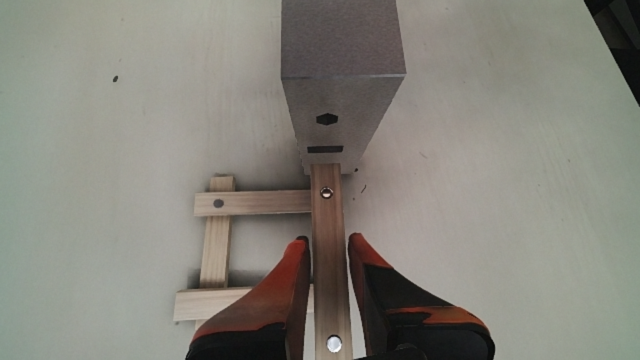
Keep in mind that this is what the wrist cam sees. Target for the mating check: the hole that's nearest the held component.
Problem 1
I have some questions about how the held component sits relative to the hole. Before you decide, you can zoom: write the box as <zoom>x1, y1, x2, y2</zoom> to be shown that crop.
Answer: <zoom>270, 90, 460, 280</zoom>
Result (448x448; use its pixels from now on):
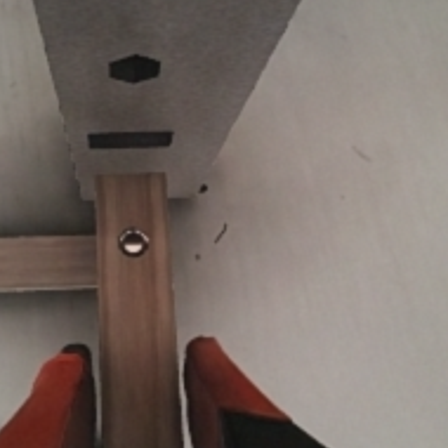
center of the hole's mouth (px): x=130, y=140
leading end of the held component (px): x=129, y=177
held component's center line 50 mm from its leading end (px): x=139, y=379
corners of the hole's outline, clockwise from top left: x=87, y=133, x=174, y=130, x=170, y=147, x=89, y=149
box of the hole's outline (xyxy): [87, 130, 174, 149]
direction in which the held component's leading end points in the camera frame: [-0.04, -0.96, 0.27]
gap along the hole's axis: 9.1 mm
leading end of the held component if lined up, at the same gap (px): x=131, y=173
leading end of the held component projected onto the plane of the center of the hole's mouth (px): x=128, y=145
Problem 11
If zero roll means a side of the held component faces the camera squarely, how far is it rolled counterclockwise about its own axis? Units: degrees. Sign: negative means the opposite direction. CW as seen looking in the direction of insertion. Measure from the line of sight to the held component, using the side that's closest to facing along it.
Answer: -2
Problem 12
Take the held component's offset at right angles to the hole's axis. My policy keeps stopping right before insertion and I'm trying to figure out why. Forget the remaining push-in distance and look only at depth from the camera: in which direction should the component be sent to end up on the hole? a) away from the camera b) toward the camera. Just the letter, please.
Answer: b
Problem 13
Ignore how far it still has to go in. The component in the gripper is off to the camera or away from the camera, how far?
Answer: Away from the camera, 3.3 mm.
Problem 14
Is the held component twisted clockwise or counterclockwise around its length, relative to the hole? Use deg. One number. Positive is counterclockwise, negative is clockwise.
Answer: 0
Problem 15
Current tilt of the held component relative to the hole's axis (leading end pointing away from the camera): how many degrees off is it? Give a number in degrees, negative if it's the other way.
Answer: 2
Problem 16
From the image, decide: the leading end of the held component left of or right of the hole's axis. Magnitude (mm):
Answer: left, 0.5 mm
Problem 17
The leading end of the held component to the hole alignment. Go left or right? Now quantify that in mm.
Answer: right, 0.5 mm
